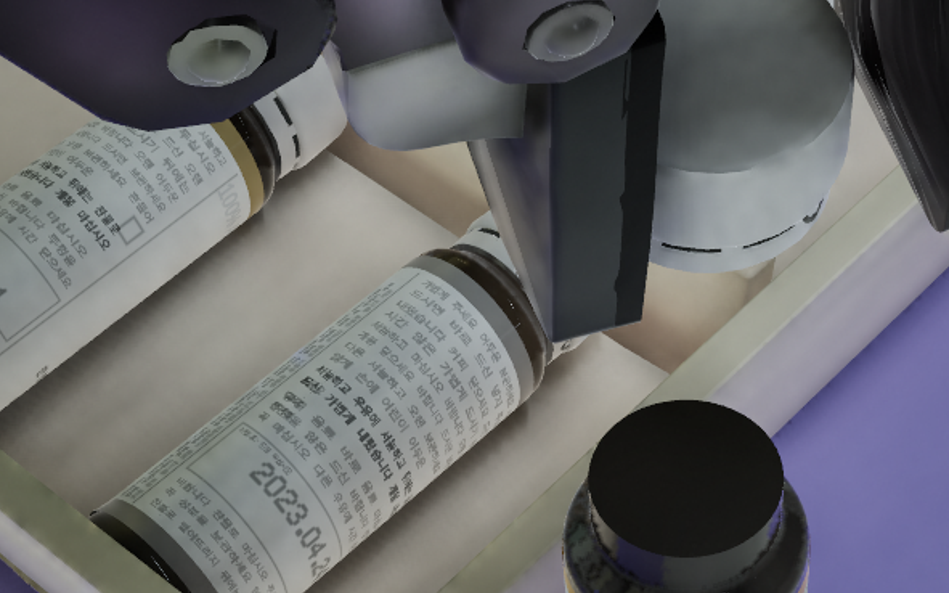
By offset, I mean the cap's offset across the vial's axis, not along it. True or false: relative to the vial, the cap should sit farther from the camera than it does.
False
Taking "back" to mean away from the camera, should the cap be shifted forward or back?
forward
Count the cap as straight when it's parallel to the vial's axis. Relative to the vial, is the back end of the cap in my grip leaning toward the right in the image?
Yes
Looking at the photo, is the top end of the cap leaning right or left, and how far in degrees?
Right, 2°
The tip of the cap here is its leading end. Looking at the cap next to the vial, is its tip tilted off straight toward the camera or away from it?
Its tip is tilted off away from the camera.
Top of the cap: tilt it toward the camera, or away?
Away
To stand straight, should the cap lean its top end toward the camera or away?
away
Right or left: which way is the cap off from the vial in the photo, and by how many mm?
Right, 1.3 mm
